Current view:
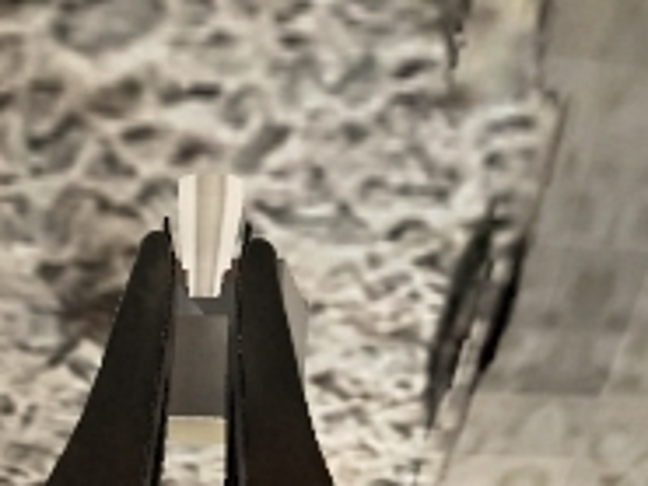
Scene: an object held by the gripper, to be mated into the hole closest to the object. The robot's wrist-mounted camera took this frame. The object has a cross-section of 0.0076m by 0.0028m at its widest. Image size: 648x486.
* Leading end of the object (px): (203, 289)
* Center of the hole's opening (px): (206, 298)
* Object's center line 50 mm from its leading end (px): (208, 220)
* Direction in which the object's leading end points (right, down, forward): [0.07, 0.15, 0.99]
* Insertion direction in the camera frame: [0.29, 0.24, 0.93]
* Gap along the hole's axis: 0.9 mm
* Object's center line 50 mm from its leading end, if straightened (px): (125, 188)
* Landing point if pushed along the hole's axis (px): (204, 290)
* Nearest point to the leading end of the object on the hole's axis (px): (205, 297)
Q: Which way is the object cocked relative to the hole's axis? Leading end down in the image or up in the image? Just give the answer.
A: Up
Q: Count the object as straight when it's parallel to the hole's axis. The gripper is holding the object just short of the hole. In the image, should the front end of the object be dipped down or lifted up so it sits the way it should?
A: down
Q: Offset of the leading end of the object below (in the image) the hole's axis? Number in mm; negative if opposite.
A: -1.6
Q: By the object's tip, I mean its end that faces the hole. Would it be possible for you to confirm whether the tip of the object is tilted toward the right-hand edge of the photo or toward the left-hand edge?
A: It is tilted toward the left-hand edge.
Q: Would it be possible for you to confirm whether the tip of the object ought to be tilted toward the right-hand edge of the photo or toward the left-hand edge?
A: It ought to be tilted toward the right-hand edge.
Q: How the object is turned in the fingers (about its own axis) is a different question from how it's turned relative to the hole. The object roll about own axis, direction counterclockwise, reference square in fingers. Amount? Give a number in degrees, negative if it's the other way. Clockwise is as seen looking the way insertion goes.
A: 1
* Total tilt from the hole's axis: 14°
